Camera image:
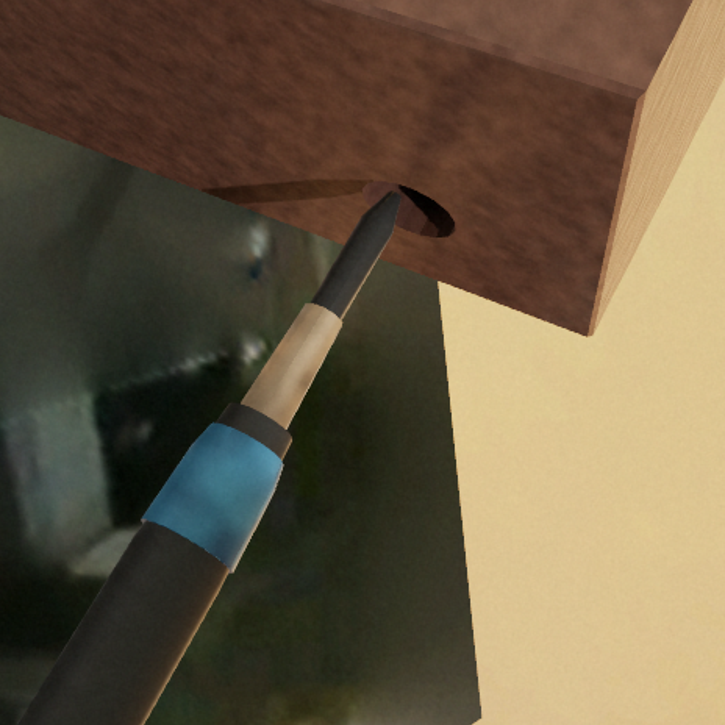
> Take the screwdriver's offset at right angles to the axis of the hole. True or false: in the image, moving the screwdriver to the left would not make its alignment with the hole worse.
False
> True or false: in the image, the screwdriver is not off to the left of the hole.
False
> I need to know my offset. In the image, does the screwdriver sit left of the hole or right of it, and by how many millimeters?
Left of it, 2.1 mm
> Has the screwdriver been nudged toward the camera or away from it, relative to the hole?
Toward it
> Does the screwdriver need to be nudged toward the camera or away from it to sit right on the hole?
Away from it
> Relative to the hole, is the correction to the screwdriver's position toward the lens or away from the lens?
Away from the lens
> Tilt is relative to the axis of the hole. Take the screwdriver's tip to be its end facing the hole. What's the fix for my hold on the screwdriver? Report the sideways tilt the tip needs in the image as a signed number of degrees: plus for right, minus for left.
-3°
